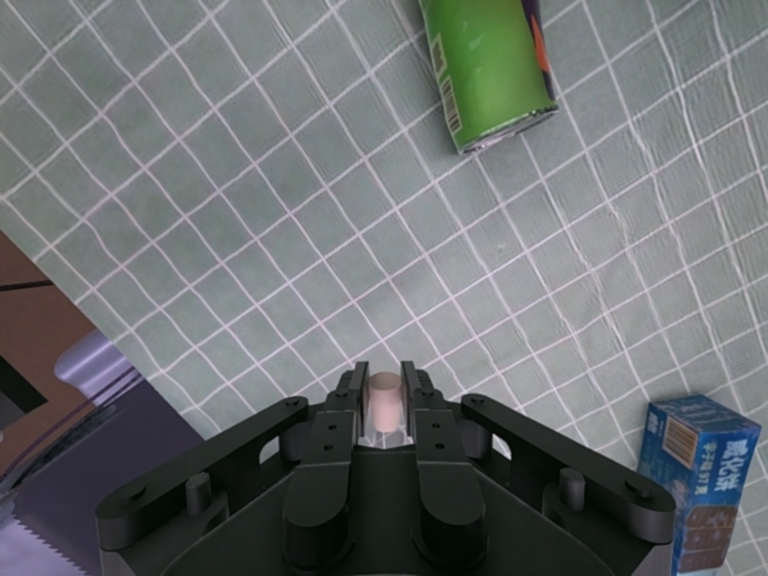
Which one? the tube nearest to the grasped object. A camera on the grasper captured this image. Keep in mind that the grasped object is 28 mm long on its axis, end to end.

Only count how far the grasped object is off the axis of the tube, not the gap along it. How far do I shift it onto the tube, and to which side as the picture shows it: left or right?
1.8 mm to the right
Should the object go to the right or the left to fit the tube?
It should go to the right.
